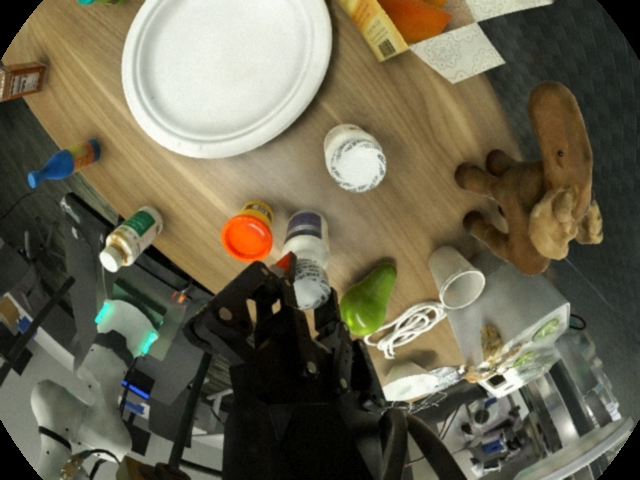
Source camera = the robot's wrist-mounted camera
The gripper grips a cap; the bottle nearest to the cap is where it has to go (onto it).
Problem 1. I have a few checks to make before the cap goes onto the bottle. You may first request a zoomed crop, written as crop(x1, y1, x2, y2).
crop(260, 230, 360, 330)
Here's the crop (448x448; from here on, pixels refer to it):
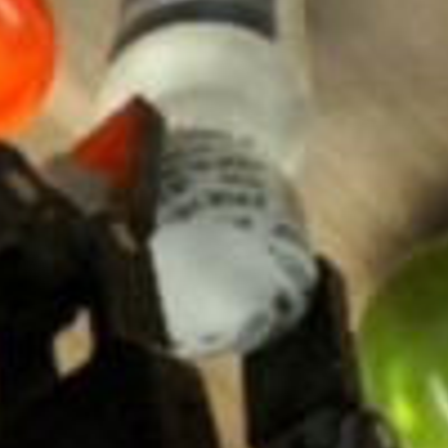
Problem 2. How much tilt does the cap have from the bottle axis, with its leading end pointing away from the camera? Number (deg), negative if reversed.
0.8
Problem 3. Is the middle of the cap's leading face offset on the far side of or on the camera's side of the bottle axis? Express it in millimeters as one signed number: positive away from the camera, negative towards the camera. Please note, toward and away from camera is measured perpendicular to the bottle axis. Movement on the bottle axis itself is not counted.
-5.0
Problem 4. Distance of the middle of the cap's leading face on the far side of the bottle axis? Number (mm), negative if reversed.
-5.0
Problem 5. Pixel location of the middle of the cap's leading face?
x=200, y=218
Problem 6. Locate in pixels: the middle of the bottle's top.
x=200, y=188
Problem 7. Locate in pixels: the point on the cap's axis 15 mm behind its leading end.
x=197, y=273
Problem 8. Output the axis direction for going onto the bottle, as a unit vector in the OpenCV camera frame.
[-0.01, -0.52, 0.85]
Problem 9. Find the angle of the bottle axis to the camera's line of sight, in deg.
39.0 deg
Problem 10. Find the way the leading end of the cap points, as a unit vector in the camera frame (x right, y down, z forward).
[-0.02, -0.51, 0.86]
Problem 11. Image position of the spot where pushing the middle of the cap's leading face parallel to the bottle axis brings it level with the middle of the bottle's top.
x=203, y=168
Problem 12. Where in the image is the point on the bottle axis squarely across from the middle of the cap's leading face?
x=198, y=238
